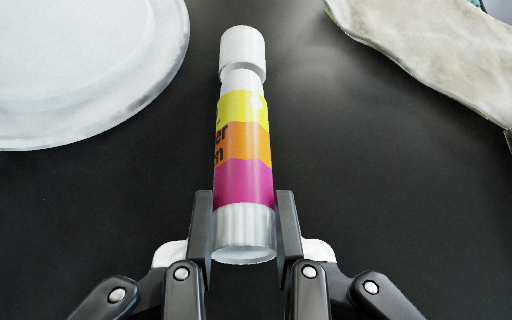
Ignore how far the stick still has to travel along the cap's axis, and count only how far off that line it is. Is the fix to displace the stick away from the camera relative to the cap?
Yes

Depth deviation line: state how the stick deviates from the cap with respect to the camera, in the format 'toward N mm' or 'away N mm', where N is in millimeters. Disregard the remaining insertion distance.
toward 2.4 mm

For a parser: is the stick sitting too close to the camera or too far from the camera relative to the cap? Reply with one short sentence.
It is too close to the camera.

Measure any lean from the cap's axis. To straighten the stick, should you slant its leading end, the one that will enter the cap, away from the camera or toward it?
toward
